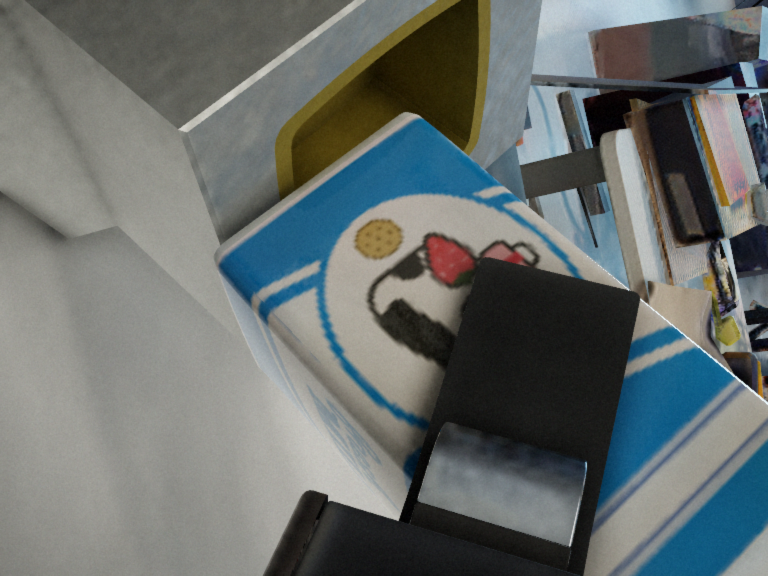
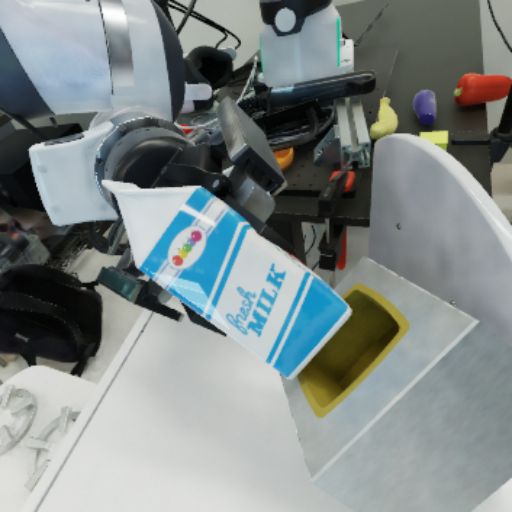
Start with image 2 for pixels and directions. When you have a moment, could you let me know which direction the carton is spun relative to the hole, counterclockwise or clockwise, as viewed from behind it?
Counterclockwise
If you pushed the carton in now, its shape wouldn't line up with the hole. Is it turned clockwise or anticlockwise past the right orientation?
It's turned anticlockwise past it.
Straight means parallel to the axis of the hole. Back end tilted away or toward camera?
away
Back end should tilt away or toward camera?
toward
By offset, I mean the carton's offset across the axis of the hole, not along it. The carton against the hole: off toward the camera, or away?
away
